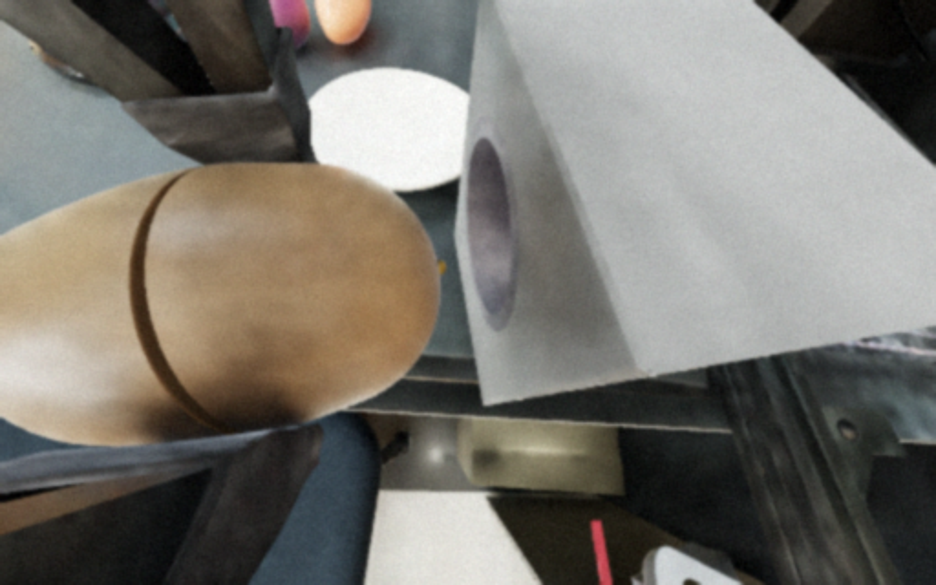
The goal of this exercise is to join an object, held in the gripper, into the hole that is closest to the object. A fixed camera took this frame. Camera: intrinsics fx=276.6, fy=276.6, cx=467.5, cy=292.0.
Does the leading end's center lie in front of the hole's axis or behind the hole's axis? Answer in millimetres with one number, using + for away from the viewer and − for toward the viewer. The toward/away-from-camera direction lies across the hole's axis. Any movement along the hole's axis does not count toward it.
-23.7

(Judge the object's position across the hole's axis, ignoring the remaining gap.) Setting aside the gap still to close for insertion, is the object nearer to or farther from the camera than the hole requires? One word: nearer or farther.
nearer

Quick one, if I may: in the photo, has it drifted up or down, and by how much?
Down, 7.3 mm

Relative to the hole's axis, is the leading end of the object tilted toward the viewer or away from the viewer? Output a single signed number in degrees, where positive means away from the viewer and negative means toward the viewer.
-3

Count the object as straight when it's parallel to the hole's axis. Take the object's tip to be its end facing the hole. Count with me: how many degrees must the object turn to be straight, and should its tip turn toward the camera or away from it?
3 degrees, away from the camera.
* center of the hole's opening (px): [483, 230]
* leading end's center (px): [446, 266]
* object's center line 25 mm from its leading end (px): [313, 290]
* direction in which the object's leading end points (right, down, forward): [0.98, -0.19, 0.09]
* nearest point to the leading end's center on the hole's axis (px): [435, 234]
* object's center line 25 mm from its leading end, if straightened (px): [308, 278]
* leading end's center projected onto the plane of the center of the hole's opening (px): [512, 260]
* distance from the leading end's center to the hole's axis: 24.8 mm
